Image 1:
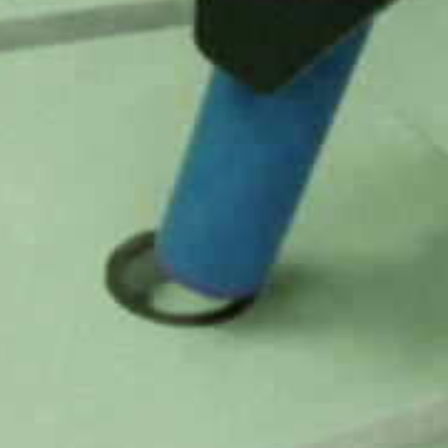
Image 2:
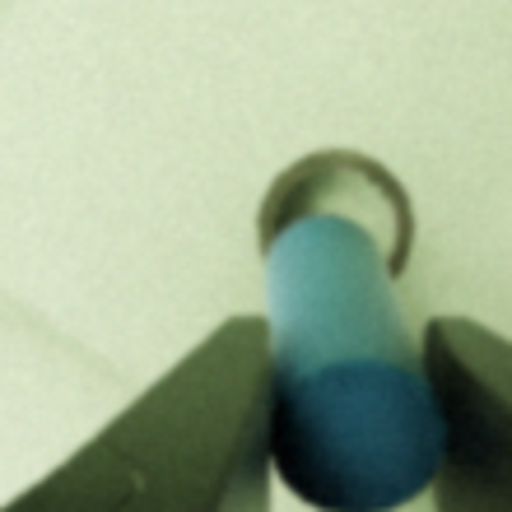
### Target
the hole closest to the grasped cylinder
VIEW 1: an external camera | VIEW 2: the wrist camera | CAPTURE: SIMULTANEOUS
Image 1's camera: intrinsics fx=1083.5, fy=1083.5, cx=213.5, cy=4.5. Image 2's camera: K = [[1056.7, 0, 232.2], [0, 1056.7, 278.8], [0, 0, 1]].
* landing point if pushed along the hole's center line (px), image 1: (209, 294)
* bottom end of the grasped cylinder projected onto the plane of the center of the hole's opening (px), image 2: (322, 267)
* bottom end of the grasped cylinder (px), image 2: (324, 270)
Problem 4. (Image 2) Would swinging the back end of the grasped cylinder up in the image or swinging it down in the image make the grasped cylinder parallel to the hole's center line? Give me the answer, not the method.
up
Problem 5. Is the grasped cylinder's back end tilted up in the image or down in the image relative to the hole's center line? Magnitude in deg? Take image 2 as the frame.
14° down
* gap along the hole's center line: 6 mm
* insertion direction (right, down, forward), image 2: [0.05, -0.08, 1.00]
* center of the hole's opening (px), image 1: (184, 274)
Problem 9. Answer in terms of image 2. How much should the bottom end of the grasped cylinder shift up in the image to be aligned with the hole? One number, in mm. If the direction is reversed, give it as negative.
5
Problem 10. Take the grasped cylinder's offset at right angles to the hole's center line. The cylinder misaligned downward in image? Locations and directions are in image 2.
Yes
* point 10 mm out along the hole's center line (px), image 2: (339, 233)
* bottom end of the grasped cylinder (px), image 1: (211, 258)
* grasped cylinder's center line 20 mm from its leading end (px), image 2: (334, 323)
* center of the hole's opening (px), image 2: (335, 230)
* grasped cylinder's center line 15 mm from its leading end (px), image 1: (243, 172)
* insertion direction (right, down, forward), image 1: [-0.06, 0.92, 0.40]
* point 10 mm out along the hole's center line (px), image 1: (187, 214)
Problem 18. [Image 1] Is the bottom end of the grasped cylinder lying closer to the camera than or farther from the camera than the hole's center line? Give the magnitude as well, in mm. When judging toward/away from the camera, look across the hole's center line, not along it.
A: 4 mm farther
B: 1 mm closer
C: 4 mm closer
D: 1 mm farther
C
